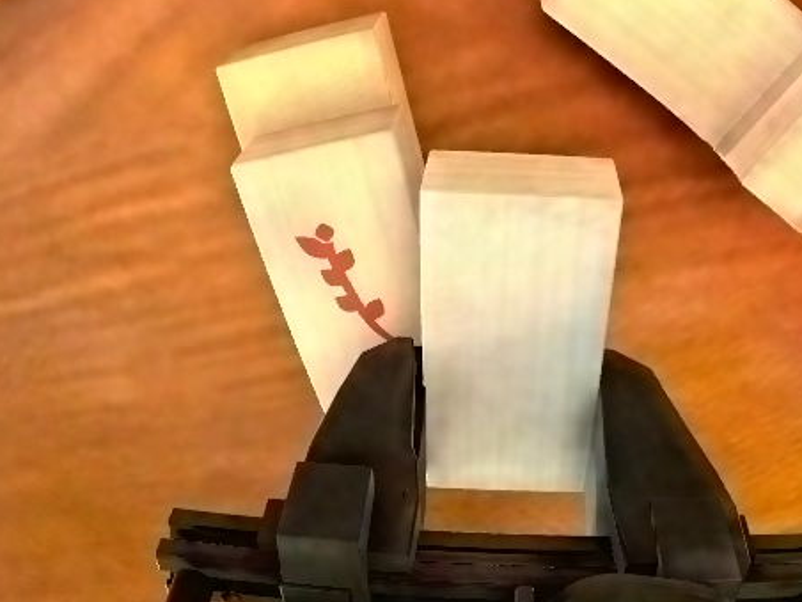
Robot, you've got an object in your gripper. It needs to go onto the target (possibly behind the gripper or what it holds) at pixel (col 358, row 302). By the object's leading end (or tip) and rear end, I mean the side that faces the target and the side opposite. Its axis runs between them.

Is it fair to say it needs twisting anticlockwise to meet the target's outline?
Yes

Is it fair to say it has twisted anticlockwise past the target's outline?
No

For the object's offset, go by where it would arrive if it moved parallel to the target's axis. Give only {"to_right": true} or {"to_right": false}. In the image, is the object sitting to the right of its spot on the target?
{"to_right": true}

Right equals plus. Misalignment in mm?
28 mm

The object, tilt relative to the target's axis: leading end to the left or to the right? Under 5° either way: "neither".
neither

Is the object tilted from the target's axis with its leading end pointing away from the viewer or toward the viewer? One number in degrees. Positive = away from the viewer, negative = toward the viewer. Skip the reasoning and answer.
-2

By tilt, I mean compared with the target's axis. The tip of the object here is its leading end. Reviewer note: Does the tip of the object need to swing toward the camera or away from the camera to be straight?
The tip needs to swing 2° away from the camera.
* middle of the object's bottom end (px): (512, 311)
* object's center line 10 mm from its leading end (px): (512, 346)
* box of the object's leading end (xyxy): [429, 149, 613, 439]
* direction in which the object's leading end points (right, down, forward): [-0.04, -0.53, 0.85]
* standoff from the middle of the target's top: 2 mm
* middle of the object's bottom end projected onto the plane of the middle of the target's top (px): (512, 304)
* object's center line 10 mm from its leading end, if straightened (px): (513, 344)
